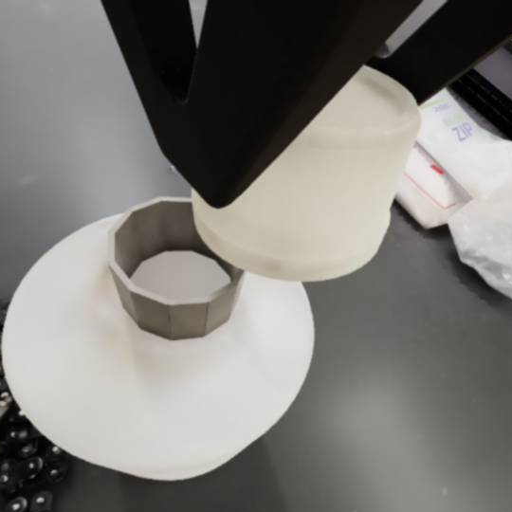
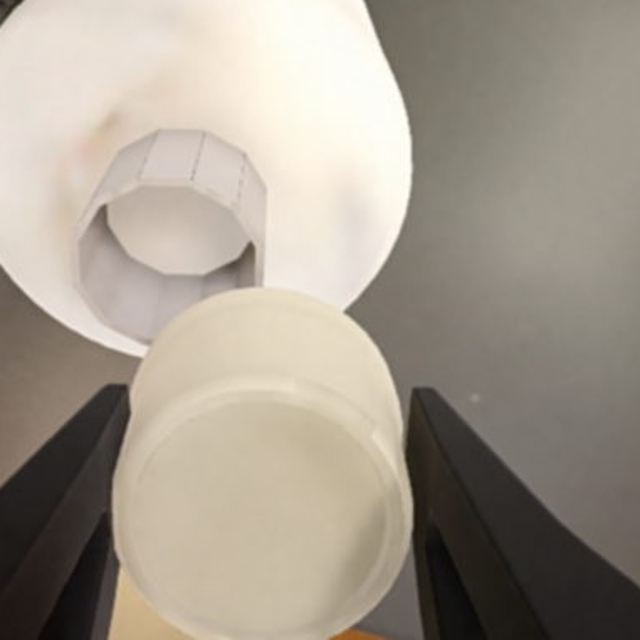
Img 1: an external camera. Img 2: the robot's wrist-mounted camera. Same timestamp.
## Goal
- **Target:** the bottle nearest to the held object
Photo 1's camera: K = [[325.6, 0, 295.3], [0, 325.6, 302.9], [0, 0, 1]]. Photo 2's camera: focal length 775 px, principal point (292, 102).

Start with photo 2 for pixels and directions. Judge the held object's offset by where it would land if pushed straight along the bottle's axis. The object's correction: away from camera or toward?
Toward the camera.

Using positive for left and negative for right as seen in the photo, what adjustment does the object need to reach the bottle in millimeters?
+18 mm

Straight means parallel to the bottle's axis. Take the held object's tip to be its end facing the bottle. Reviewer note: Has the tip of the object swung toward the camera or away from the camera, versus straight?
The tip has swung 12° away from the camera.

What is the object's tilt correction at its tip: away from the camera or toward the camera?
The tip needs 12° toward the camera.
